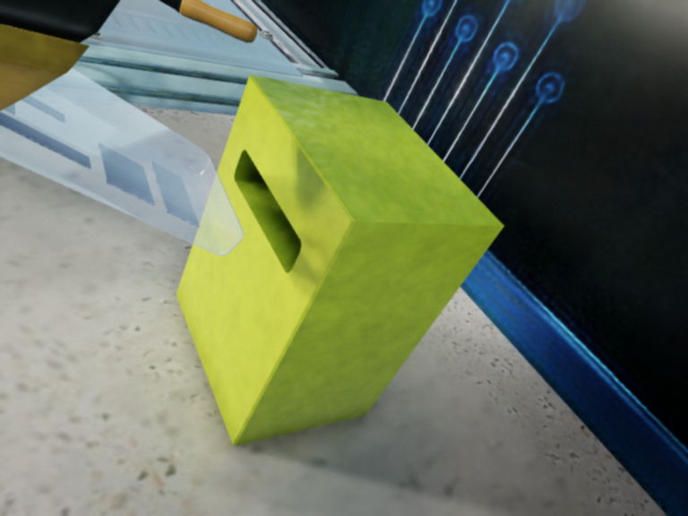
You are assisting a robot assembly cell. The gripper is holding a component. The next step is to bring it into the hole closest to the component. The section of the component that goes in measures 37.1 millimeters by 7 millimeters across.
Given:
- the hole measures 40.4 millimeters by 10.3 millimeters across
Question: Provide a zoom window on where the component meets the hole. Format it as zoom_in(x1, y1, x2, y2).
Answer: zoom_in(0, 50, 390, 440)
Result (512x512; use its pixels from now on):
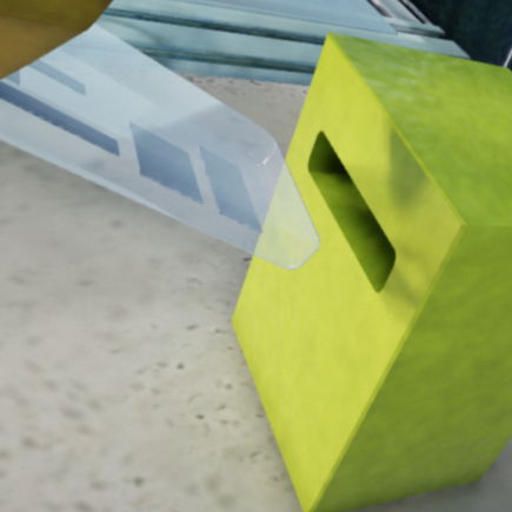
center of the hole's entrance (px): (347, 207)
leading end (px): (289, 201)
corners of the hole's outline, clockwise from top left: (320, 126), (398, 256), (378, 297), (305, 166)
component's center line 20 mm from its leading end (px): (199, 152)
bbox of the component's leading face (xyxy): [256, 138, 328, 275]
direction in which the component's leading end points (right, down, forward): [0.59, 0.34, 0.74]
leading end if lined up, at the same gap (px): (289, 204)
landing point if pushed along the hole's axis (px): (347, 204)
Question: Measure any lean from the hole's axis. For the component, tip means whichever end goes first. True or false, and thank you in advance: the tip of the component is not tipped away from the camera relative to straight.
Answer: False
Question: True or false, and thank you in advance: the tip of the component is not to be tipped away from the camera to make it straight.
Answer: True
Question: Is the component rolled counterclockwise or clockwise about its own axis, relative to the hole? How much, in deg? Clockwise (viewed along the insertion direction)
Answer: 0 degrees
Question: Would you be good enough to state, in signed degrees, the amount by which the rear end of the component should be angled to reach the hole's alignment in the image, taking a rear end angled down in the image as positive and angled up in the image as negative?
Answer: +22°
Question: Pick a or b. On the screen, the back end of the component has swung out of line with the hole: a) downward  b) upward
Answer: b
